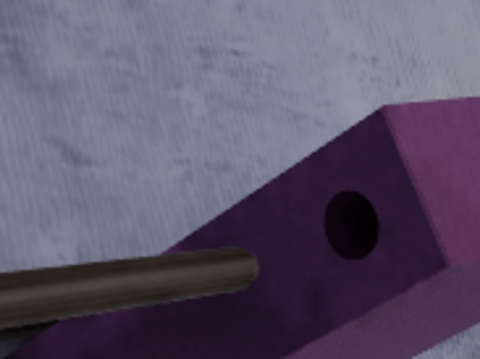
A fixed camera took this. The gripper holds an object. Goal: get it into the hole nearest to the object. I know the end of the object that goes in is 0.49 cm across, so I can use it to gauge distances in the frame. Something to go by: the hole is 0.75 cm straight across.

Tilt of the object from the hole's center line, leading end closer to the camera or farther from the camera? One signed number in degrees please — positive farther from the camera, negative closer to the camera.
4
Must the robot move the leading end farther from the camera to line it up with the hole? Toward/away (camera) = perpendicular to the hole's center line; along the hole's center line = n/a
No
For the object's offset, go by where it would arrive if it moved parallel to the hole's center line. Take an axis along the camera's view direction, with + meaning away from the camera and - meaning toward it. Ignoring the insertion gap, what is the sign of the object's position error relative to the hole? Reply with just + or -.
+
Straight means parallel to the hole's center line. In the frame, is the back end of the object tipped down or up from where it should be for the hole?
up
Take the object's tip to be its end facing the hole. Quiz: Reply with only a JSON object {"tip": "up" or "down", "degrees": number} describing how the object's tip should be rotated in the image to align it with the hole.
{"tip": "up", "degrees": 2}
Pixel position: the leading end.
(246,267)
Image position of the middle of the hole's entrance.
(351,225)
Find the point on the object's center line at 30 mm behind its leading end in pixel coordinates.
(41,295)
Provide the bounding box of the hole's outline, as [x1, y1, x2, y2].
[324, 189, 378, 260]
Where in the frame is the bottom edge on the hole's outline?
(357,260)
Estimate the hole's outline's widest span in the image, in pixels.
71 px
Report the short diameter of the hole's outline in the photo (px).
54 px
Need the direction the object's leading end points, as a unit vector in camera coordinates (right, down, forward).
[0.56, -0.20, 0.81]
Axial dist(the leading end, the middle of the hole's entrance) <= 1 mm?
No
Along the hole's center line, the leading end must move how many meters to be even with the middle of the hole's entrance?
0.011 m
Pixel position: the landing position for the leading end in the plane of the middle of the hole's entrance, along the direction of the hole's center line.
(313,254)
